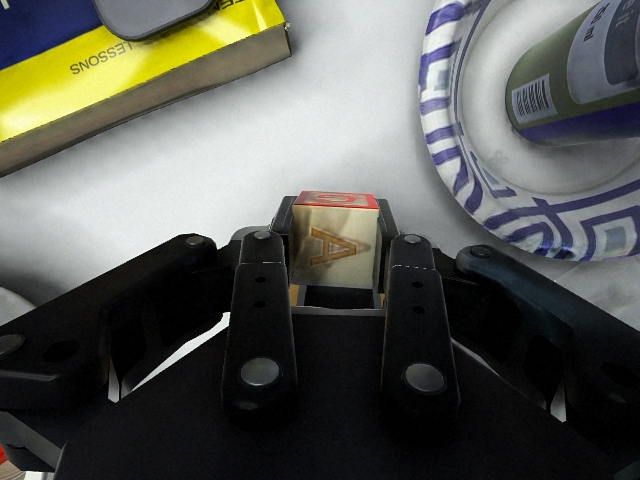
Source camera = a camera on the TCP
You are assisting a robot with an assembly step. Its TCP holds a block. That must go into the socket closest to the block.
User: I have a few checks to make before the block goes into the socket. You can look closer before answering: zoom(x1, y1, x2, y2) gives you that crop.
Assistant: zoom(190, 130, 420, 360)
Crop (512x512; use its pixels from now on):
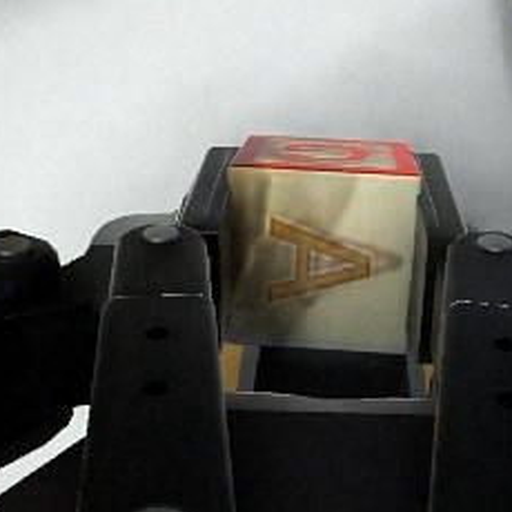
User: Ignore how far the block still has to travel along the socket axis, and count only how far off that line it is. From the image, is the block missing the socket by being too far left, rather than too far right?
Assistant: Yes
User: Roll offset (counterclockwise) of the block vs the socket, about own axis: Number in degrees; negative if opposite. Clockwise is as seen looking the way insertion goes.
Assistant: -1
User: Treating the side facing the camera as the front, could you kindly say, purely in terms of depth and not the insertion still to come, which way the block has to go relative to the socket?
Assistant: Toward the back
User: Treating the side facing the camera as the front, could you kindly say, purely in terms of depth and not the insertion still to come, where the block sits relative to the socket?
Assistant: In front of it
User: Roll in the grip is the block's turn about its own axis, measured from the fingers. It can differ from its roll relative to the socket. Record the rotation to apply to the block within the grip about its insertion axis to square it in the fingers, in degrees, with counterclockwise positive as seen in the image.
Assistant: +2°
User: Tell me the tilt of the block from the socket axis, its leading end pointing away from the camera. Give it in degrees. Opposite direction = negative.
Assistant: -15
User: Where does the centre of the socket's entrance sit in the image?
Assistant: (332, 396)
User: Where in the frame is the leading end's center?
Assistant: (317, 317)
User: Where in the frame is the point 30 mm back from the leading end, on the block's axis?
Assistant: (326, 154)
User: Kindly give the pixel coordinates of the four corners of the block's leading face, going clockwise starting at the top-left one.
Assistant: (243, 285), (396, 294), (406, 356), (222, 344)
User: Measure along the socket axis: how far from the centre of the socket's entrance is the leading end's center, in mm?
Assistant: 21 mm
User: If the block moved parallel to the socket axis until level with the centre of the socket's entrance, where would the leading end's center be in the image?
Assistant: (310, 402)
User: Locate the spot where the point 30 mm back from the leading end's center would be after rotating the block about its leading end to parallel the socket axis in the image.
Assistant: (328, 170)
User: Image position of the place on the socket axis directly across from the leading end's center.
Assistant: (339, 311)
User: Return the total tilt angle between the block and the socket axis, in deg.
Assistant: 15 degrees
